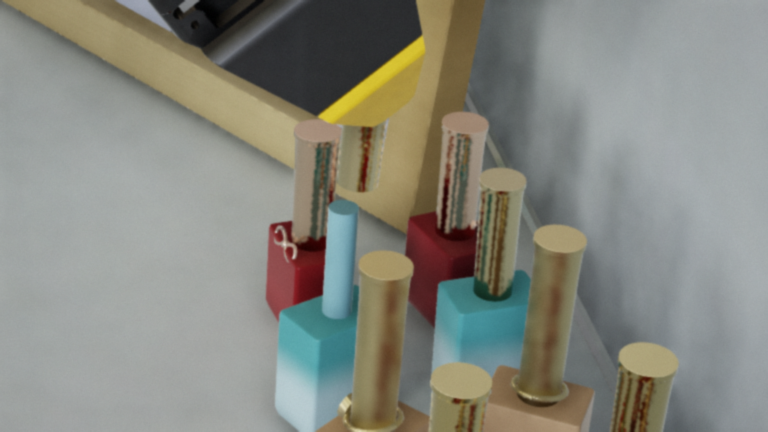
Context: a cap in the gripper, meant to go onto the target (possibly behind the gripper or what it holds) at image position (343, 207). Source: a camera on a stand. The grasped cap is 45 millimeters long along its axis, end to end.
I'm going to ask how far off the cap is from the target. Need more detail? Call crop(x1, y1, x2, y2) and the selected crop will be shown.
crop(270, 70, 420, 220)
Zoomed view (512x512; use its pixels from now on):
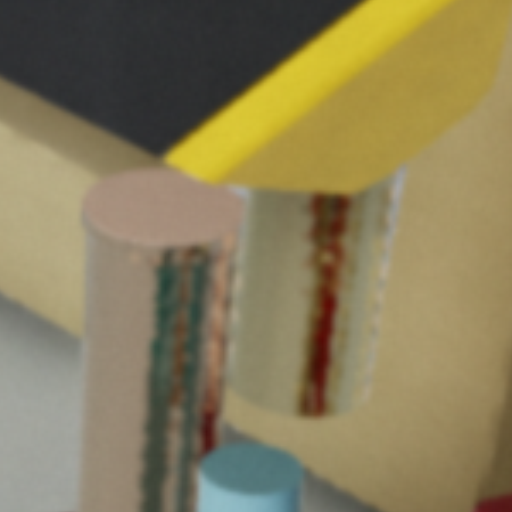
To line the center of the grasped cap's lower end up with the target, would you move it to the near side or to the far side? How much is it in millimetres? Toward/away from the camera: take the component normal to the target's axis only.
far side, 2.8 mm
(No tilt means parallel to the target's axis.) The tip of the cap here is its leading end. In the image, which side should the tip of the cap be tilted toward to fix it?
Right
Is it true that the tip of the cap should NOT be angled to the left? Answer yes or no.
yes
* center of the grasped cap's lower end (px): (298, 384)
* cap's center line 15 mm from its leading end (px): (316, 231)
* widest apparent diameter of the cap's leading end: 143 px
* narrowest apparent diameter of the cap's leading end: 65 px
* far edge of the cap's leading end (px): (300, 352)
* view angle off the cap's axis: 63 deg
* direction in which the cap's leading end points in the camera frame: [-0.11, 0.88, 0.47]
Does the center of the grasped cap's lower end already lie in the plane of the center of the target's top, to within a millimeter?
no
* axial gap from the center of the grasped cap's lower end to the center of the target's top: 10.5 mm
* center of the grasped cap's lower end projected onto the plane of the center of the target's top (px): (290, 487)
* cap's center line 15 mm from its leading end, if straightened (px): (309, 233)
